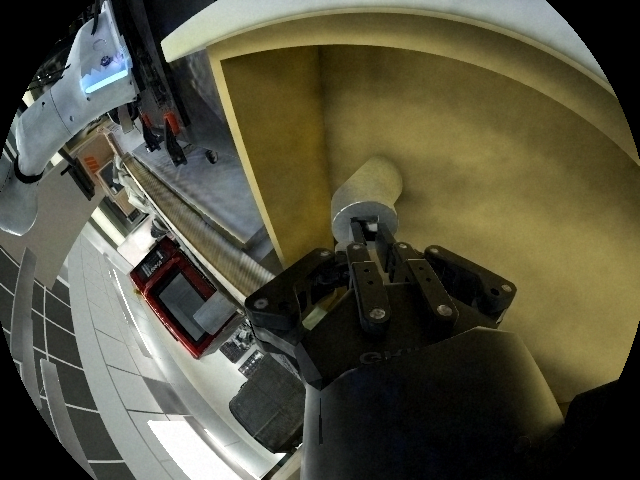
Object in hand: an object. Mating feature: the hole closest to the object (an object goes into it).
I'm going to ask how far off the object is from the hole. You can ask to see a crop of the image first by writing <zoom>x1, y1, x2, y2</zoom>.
<zoom>310, 180, 410, 280</zoom>
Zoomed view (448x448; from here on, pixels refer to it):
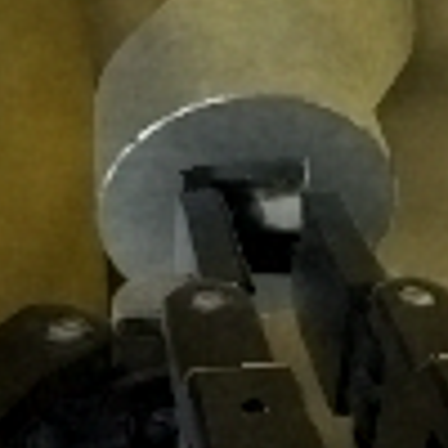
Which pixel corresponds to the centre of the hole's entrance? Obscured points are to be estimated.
(249, 217)
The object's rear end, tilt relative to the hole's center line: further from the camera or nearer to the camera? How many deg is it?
4° nearer
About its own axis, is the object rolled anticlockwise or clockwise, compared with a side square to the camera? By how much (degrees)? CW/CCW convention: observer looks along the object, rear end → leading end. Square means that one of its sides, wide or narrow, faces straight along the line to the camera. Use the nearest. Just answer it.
14° clockwise
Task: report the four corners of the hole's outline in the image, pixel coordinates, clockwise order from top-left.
(180, 169), (312, 155), (310, 261), (191, 273)
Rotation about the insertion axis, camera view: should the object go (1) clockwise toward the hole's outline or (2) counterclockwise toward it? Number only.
2
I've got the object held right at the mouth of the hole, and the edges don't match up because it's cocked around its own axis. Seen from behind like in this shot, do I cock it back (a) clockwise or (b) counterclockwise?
b
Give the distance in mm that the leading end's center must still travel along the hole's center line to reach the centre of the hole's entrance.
4.1 mm
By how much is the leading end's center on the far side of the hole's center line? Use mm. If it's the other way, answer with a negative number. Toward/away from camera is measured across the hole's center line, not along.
-1.8
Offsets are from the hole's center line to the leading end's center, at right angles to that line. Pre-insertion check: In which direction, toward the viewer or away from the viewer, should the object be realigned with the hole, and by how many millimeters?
Away from the viewer, 1.8 mm
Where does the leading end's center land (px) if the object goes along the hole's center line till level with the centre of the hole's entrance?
(251, 209)
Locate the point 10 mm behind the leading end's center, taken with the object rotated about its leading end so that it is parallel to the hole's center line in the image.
(261, 267)
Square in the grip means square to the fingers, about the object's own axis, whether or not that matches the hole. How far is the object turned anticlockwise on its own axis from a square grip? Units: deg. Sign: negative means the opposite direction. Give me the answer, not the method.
-1
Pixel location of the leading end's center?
(254, 225)
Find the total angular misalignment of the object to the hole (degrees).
4
